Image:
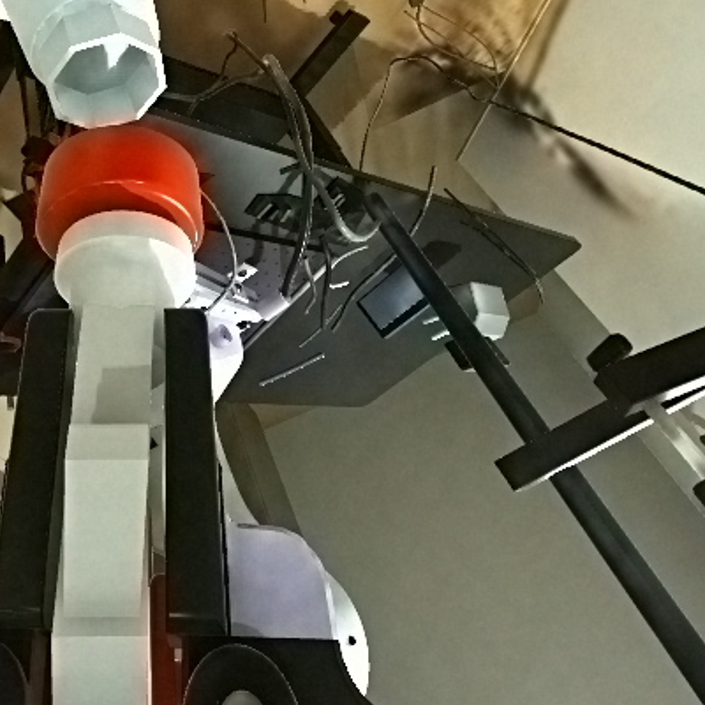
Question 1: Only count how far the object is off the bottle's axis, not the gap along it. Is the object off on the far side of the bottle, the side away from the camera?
Yes

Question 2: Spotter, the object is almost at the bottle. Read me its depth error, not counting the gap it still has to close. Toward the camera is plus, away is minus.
-13.7 mm

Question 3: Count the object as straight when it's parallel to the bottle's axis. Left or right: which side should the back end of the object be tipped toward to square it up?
Right

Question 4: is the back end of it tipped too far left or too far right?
left

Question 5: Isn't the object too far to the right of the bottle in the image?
No

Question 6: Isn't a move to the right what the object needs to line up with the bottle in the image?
Yes

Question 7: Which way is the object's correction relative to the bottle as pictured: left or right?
Right

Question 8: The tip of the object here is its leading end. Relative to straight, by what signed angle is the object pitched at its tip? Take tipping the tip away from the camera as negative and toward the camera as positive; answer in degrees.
-4.5°

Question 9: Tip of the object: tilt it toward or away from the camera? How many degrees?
Toward, 4.5°
